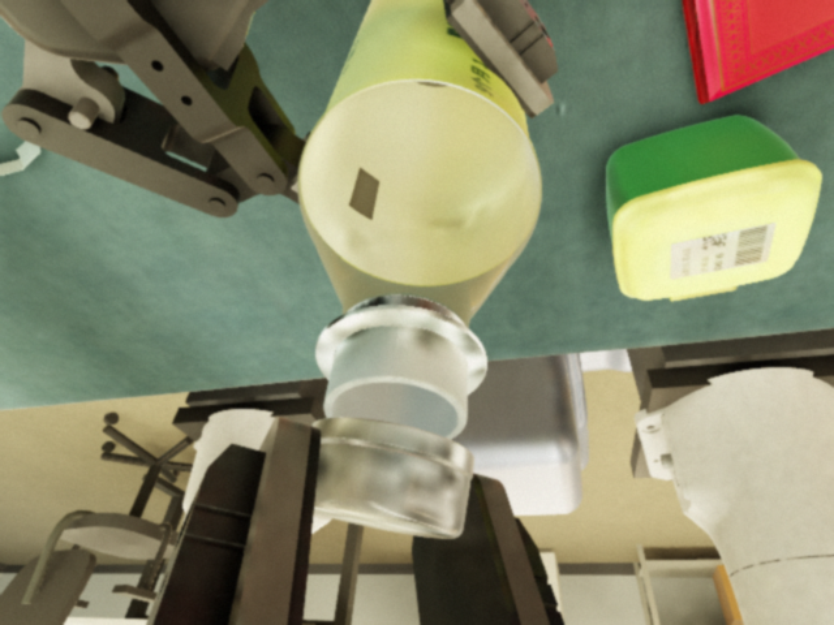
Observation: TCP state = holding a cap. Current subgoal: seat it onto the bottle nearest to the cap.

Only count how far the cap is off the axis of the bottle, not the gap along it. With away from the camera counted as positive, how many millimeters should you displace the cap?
-1.8 mm
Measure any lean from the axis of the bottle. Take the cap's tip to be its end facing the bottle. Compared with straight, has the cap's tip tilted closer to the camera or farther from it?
Closer to the camera.
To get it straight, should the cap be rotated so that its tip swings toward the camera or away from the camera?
Away from the camera
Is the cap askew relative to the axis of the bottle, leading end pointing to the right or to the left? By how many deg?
Right, 6 degrees
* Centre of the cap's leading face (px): (392, 444)
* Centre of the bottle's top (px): (395, 418)
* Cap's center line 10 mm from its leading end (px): (379, 506)
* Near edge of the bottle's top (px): (399, 379)
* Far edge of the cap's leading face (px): (392, 461)
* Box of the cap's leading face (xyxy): [311, 416, 474, 466]
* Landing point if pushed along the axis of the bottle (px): (394, 423)
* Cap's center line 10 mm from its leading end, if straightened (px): (385, 504)
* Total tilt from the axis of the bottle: 13 degrees
